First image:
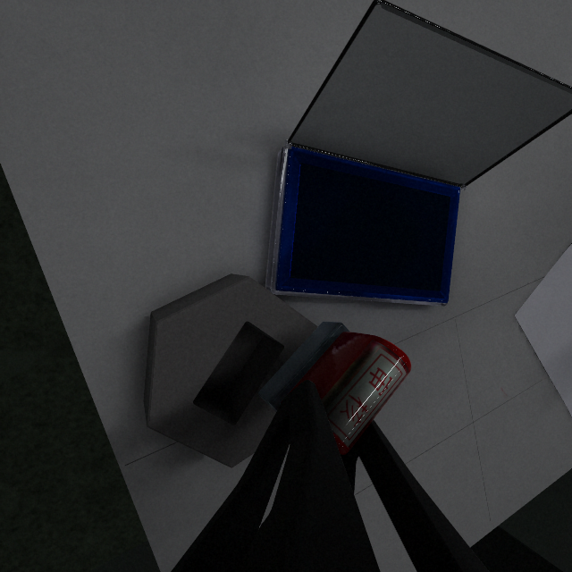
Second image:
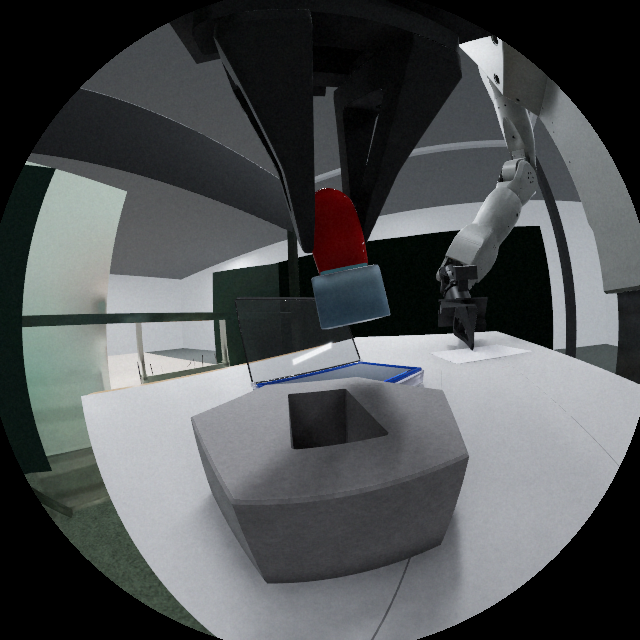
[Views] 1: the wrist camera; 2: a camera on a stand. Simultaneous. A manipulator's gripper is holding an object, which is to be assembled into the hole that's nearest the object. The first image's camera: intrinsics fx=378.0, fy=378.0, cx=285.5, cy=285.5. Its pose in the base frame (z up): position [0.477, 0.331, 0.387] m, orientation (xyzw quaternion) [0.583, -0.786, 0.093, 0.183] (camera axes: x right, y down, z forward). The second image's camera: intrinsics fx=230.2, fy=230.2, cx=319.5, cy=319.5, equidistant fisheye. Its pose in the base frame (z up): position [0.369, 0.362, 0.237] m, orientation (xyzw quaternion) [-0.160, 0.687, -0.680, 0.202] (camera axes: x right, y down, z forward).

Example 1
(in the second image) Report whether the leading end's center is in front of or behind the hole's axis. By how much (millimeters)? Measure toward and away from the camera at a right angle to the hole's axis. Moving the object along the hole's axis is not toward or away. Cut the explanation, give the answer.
Behind, 21 mm
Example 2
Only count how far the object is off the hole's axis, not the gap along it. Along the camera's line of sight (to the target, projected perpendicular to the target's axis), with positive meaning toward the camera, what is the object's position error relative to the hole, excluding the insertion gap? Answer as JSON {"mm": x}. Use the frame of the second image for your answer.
{"mm": -21}
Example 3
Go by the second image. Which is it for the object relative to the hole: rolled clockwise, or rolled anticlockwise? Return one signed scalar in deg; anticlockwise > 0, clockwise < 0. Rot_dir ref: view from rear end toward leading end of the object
-13
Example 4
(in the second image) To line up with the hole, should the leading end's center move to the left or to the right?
Left
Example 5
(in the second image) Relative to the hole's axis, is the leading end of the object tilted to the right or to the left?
Right
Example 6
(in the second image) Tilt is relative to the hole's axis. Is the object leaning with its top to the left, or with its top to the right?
Top to the left
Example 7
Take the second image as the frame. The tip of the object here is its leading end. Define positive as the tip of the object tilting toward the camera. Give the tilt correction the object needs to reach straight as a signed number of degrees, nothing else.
-2
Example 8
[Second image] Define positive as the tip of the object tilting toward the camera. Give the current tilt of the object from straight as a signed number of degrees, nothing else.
2
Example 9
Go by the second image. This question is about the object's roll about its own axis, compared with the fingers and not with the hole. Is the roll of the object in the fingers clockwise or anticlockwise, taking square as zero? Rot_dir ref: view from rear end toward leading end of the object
Clockwise
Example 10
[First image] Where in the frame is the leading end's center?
[308, 373]
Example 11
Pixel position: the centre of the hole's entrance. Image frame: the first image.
[240, 373]
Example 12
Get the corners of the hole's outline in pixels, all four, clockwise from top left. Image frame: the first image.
[246, 320], [285, 346], [234, 426], [191, 403]
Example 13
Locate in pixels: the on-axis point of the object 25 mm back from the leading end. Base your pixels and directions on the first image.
[333, 382]
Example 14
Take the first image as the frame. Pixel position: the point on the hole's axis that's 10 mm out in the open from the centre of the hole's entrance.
[246, 379]
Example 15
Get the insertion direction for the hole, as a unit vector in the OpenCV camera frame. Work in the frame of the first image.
[-0.40, -0.07, 0.92]
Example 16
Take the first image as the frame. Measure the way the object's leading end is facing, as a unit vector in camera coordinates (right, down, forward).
[-0.33, 0.07, 0.94]
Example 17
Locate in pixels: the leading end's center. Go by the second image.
[352, 323]
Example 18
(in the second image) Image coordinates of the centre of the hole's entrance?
[326, 410]
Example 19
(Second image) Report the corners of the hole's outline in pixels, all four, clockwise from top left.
[287, 393], [345, 388], [390, 434], [291, 449]
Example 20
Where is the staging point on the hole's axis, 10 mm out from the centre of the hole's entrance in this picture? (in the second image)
[324, 383]
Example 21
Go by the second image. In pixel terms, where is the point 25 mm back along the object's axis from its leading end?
[339, 267]
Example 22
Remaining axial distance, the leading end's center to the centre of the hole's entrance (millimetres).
29 mm
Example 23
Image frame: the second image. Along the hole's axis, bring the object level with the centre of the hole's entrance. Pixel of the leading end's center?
[355, 390]
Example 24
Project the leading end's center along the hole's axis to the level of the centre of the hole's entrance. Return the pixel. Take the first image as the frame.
[283, 357]
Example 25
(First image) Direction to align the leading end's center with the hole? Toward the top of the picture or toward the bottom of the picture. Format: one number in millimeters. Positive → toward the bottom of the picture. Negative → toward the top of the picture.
5
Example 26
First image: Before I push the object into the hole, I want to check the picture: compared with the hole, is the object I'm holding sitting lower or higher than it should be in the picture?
higher
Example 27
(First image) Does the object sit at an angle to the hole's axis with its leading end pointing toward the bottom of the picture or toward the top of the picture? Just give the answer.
Down
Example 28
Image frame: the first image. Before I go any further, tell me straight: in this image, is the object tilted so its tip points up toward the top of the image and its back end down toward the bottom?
No
